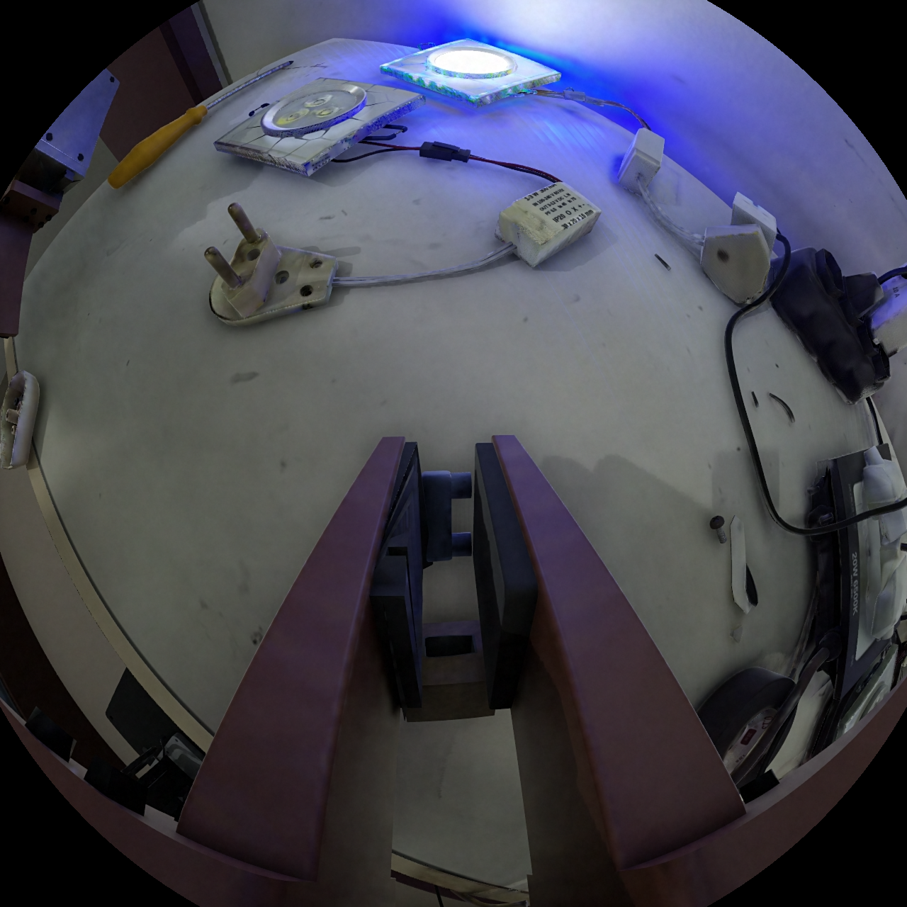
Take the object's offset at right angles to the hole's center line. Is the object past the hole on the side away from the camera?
Yes
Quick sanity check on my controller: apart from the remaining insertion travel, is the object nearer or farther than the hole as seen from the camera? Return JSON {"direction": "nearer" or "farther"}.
{"direction": "farther"}
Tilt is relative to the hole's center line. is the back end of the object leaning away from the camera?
yes
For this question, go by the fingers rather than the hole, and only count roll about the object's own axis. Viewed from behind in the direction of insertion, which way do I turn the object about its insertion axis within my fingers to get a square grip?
Clockwise
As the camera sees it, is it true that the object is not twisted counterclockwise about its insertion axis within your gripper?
No
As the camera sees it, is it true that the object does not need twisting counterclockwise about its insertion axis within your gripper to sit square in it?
Yes
